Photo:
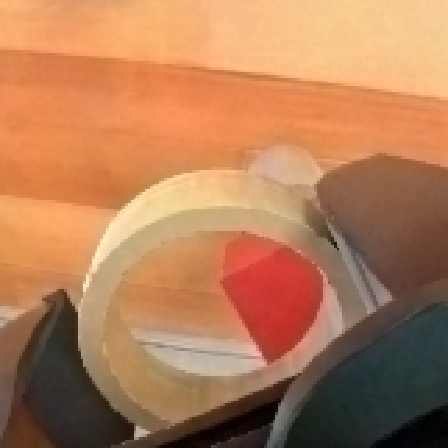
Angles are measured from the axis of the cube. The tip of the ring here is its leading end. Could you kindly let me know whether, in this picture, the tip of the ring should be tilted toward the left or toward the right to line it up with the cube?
The tip should be tilted toward the right.
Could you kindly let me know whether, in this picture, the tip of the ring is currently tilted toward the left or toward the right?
The tip is tilted toward the left.
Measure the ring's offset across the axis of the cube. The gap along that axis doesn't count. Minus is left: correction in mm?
16.4 mm
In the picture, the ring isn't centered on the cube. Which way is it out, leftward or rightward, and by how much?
Leftward, 16.4 mm
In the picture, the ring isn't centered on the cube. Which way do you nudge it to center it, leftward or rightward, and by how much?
Rightward, 16.4 mm
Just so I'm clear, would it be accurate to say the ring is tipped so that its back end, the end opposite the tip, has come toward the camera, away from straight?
No
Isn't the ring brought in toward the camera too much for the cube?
Yes
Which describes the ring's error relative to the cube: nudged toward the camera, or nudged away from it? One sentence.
It's nudged toward the camera.
